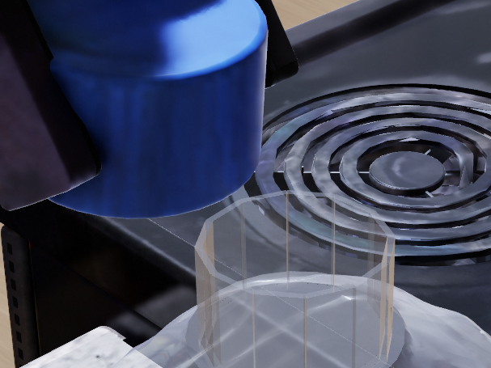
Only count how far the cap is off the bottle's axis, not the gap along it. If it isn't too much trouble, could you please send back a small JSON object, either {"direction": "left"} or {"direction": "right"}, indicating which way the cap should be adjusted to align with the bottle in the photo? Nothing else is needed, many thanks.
{"direction": "right"}
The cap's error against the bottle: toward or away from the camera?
Toward
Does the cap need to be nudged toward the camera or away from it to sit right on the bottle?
Away from it
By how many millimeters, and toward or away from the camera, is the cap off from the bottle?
4.7 mm toward the camera.
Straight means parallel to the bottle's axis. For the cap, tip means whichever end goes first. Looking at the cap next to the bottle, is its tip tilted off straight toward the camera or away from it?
Its tip is tilted off away from the camera.
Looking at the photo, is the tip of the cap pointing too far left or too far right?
It's pointing too far left.
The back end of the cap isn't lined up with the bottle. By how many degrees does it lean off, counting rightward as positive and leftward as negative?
+3.2°
